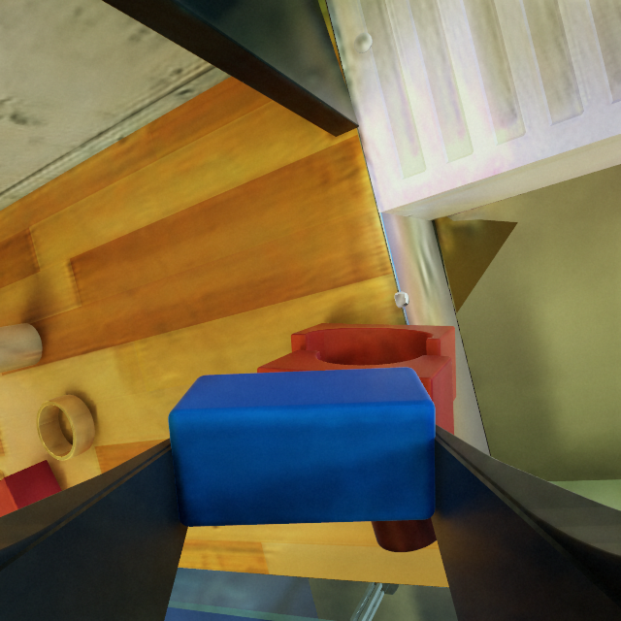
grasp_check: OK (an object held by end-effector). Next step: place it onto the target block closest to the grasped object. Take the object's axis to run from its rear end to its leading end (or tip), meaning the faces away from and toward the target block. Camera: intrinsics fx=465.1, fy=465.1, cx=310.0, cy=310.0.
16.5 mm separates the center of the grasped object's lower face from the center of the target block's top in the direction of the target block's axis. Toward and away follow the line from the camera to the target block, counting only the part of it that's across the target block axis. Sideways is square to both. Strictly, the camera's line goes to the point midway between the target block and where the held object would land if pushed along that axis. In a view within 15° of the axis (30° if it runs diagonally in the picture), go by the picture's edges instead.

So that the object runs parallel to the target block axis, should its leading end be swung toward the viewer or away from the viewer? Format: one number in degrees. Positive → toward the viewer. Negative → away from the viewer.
+19
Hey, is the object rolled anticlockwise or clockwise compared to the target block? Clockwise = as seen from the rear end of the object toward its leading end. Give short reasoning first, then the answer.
Across its leading end, its midline runs from x=203, y=421 to x=413, y=413
Matched to the target block, that would run from x=203, y=424 to x=413, y=410
So it's rolled about 2° clockwise
Answer: Clockwise
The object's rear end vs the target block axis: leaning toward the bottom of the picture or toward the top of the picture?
Down
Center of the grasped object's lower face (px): x=307, y=417
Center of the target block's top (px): x=337, y=418
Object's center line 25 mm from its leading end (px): x=304, y=461
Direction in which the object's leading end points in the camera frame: [0.02, -0.18, 0.98]
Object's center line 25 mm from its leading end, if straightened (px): x=258, y=452
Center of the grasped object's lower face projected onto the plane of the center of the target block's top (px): x=331, y=400
